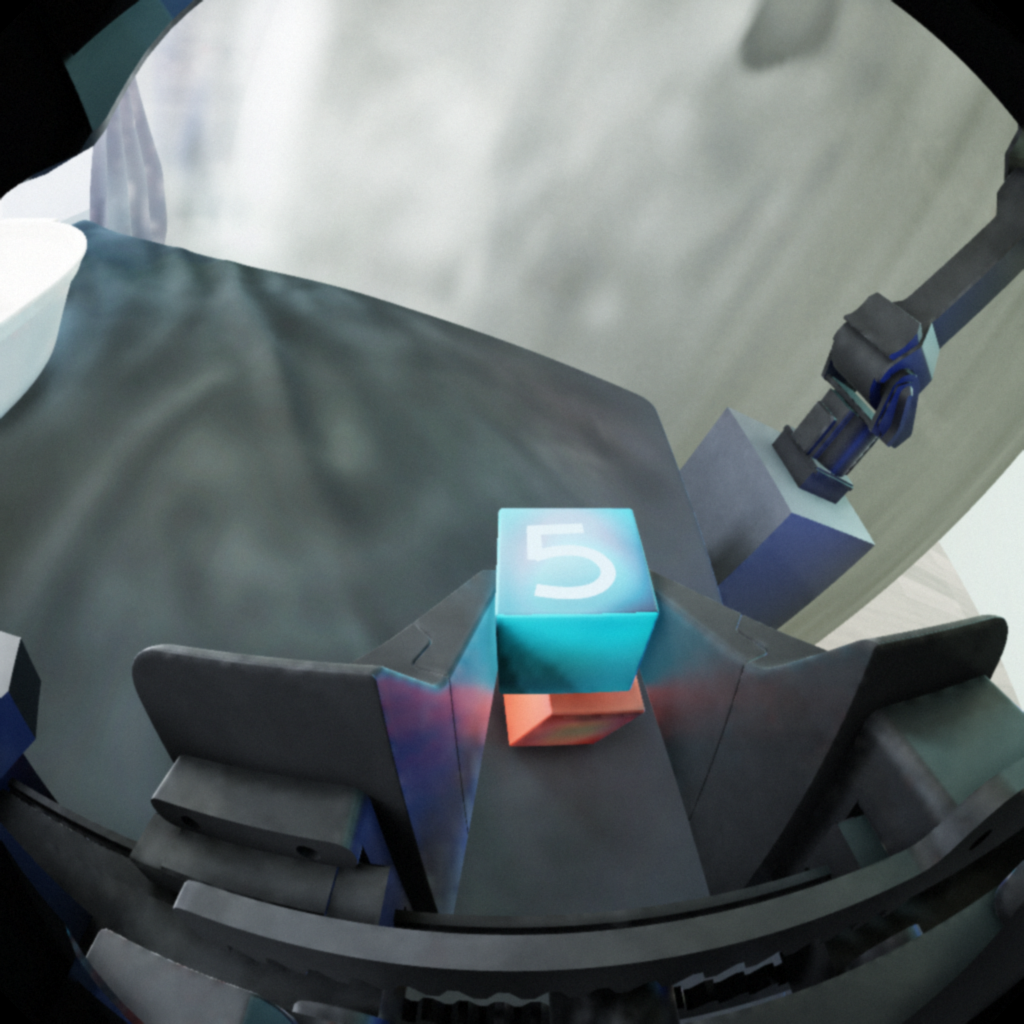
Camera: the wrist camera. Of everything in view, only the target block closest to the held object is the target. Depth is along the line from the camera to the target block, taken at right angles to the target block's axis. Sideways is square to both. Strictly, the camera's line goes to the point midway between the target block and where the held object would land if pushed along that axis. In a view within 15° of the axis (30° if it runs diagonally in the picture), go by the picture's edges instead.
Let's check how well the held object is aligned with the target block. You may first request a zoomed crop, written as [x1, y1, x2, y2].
[330, 430, 730, 830]
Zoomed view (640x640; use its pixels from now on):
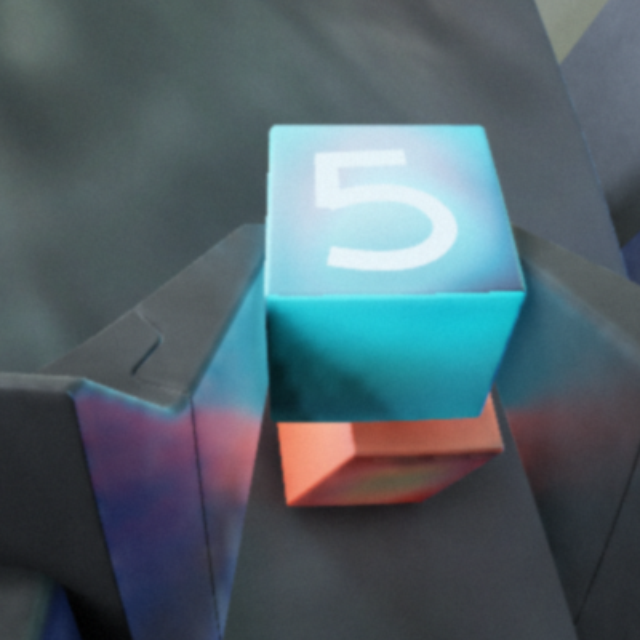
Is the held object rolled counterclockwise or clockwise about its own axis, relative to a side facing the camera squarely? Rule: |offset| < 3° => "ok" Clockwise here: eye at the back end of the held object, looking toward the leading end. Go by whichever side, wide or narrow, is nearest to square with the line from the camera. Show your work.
Across its leading end, its midline runs from [272, 338] to [467, 334]
Square to the camera, that would run from [274, 324] to [468, 348]
So it's rolled about 10° counterclockwise
Answer: Counterclockwise
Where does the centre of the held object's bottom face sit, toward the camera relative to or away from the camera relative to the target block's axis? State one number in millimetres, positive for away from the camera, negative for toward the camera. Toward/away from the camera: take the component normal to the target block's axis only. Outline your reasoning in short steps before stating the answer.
Leading end at [370, 337], target block at [418, 374]
Gap along the axis ≈ 12.7 mm
Pushed straight on, it lands at [337, 373]
Its miss has a component of 57.1 px toward the camera
Scale that way ≈ 4.65 px/mm
Offset = 57.1 / 4.65 = 12.3 mm
Answer: -12.3
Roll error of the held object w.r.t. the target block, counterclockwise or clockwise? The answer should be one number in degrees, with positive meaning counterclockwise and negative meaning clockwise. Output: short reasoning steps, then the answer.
Across its leading end, its midline runs from [272, 338] to [467, 334]
Matched to the target block, that would run from [272, 349] to [464, 324]
So it's rolled about 8° clockwise
Answer: -8
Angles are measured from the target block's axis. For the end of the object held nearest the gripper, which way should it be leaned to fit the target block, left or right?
right
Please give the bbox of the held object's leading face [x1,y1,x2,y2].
[270, 261, 480, 424]
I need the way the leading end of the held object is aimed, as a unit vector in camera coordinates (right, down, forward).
[0.00, 0.76, 0.65]
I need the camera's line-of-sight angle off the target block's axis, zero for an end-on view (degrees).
40°
